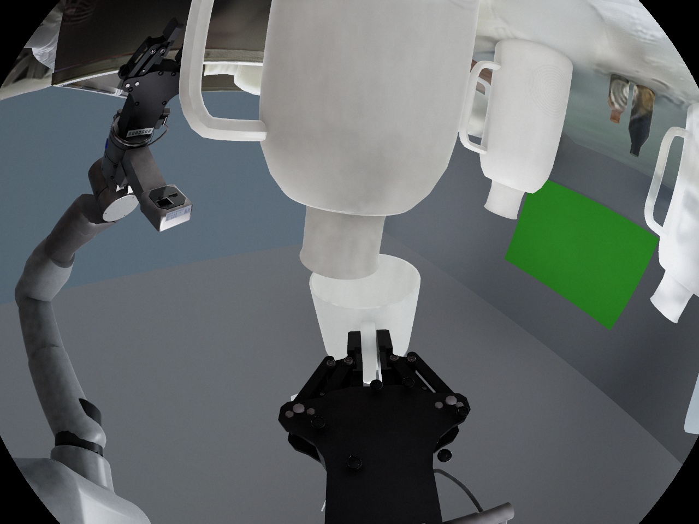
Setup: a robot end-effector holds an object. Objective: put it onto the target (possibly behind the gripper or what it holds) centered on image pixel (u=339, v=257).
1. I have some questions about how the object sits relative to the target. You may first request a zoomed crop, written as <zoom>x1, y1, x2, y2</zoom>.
<zoom>260, 210, 470, 420</zoom>
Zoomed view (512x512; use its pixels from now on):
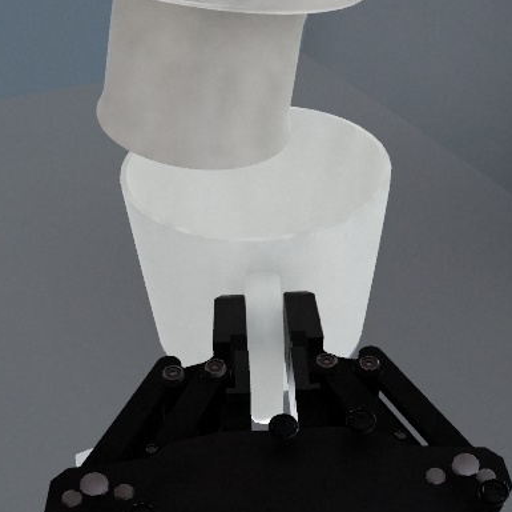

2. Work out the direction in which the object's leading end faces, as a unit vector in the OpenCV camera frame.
[-0.06, -0.90, -0.44]

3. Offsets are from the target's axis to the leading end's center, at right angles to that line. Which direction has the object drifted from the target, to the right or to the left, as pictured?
It has drifted to the right.

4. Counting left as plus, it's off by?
-22 mm

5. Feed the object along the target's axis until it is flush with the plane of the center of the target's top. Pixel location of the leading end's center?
x=263, y=117

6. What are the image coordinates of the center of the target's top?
x=194, y=114

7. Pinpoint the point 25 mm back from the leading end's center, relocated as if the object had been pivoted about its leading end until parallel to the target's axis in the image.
x=244, y=219

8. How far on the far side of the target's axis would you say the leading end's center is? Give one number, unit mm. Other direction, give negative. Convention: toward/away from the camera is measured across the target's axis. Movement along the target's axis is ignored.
5

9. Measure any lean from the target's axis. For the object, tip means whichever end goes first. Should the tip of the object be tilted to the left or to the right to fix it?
The tip should be tilted to the right.

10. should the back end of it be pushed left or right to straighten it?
left

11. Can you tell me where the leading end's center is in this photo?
x=255, y=161

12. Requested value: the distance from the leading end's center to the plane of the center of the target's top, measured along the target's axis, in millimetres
17

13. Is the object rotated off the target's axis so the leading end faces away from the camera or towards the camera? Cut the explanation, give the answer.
Away

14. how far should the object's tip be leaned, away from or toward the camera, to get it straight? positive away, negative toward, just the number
-3°

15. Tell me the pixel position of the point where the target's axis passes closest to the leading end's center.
x=188, y=159
